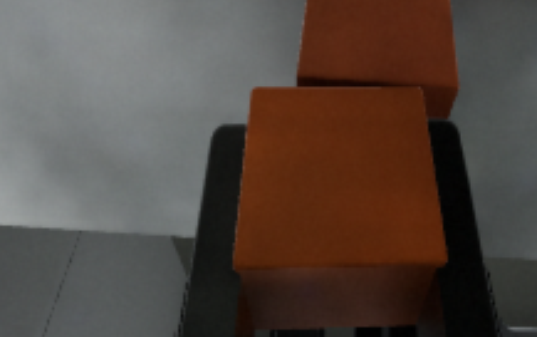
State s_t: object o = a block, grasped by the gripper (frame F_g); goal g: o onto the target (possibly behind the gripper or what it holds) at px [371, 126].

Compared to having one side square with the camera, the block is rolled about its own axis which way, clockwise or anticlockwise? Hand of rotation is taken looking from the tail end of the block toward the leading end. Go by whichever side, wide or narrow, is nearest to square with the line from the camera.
clockwise
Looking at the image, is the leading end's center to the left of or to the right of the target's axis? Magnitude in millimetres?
left, 6.0 mm
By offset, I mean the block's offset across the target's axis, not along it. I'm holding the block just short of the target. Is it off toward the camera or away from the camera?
It's off toward the camera.
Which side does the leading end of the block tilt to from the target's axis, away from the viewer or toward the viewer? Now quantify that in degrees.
away, 2 degrees
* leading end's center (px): (334, 130)
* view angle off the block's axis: 59 degrees
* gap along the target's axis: 2.6 mm
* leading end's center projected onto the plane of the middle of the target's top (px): (335, 116)
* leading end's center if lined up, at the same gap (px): (370, 139)
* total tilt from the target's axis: 5 degrees
